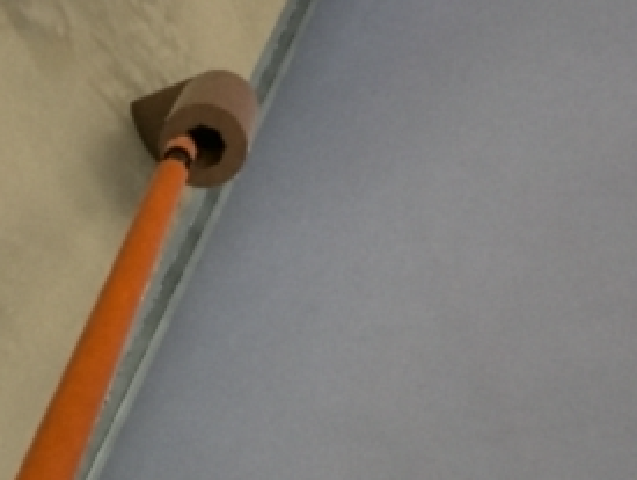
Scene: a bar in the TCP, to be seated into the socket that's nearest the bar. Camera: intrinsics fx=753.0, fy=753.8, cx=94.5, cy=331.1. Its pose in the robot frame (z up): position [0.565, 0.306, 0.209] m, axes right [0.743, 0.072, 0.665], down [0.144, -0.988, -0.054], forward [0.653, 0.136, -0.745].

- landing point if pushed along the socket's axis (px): (190, 130)
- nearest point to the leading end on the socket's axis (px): (197, 159)
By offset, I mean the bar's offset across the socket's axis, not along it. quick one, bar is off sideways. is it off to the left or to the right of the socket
to the left
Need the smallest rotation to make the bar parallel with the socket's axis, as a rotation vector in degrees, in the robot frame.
[0, 0, -1]
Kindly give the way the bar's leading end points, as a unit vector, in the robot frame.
[0.61, 0.69, -0.38]
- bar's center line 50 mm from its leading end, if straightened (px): (152, 209)
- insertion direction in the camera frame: [0.26, -0.55, 0.79]
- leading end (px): (184, 142)
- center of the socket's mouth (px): (202, 147)
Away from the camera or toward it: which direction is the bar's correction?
Away from the camera.
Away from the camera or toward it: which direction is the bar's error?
Toward the camera.
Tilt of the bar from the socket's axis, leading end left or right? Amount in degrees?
left, 1°
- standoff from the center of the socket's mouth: 1.1 cm
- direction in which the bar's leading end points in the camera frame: [0.25, -0.57, 0.78]
